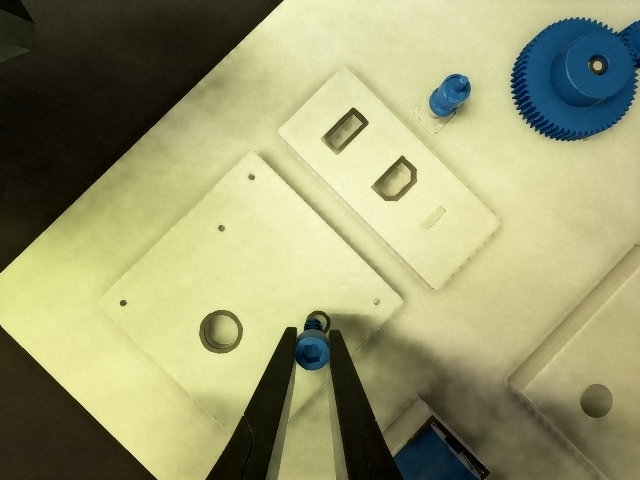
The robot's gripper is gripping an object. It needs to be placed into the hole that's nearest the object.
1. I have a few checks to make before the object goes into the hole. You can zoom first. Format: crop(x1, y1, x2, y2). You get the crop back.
crop(260, 260, 360, 360)
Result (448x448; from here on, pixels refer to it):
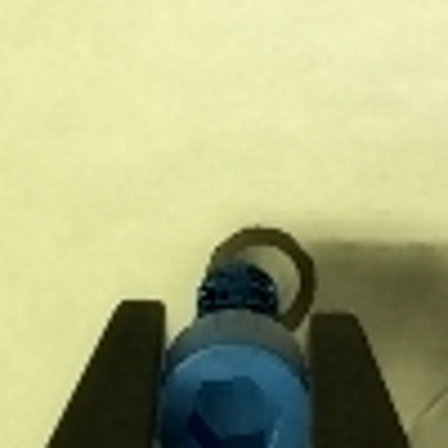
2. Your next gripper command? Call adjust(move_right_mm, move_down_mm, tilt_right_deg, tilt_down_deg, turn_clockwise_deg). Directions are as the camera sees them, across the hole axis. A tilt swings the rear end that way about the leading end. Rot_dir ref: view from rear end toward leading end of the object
adjust(2.6, 2.8, 1, -5, 0)
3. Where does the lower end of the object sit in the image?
(238, 299)
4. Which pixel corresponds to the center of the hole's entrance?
(260, 283)
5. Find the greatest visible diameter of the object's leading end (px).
83 px
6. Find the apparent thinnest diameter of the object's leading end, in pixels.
80 px
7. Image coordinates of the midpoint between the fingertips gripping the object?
(218, 331)
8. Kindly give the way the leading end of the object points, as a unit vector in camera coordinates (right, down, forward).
[-0.01, -0.07, 1.00]
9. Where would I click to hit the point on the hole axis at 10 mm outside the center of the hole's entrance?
(262, 307)
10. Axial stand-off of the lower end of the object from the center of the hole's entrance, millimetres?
Can't tell exactly from nearly end-on: probably 15 to 33 mm. A look from the side would help.
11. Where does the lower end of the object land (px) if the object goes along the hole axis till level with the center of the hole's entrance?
(237, 259)
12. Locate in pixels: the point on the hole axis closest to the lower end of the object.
(264, 327)
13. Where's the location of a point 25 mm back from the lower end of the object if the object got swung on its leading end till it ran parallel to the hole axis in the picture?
(240, 379)
